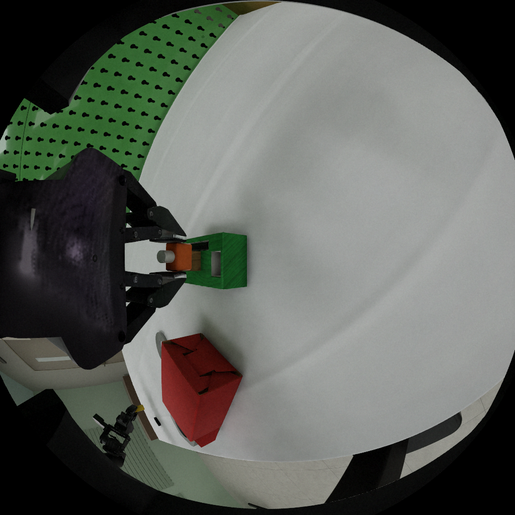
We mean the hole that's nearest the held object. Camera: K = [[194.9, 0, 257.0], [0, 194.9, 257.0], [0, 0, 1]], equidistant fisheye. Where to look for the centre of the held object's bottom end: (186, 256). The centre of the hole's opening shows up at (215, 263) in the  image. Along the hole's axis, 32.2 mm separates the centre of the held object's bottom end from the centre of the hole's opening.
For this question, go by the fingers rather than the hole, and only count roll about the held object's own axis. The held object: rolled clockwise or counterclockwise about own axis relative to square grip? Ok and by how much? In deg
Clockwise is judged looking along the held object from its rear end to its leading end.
Clockwise, 1°
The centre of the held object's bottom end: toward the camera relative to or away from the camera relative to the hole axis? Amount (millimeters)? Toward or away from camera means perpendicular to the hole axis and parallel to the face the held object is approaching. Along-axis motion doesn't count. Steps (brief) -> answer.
Leading end at (186, 256), hole at (215, 263)
Gap along the axis ≈ 32.2 mm
Pushed straight in, it lands at (214, 257)
Its miss has a component of 1.3 px away from the camera
Scale that way ≈ 0.57 px/mm
Offset = 1.3 / 0.57 = 2.3 mm
Answer: Away, 2.3 mm
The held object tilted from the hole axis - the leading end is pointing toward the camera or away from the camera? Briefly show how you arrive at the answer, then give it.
If it were straight, the held object would be seen about 62° from end-on
It's seen about 35° from end-on
Its rear end leans 62 - 35 = 27° toward the camera, so its leading end points away from the camera
Answer: Away
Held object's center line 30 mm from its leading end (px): (165, 256)
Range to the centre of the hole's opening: 20.0 cm
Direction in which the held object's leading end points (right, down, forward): [0.24, 0.00, 0.97]
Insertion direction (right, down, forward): [0.66, 0.02, 0.75]
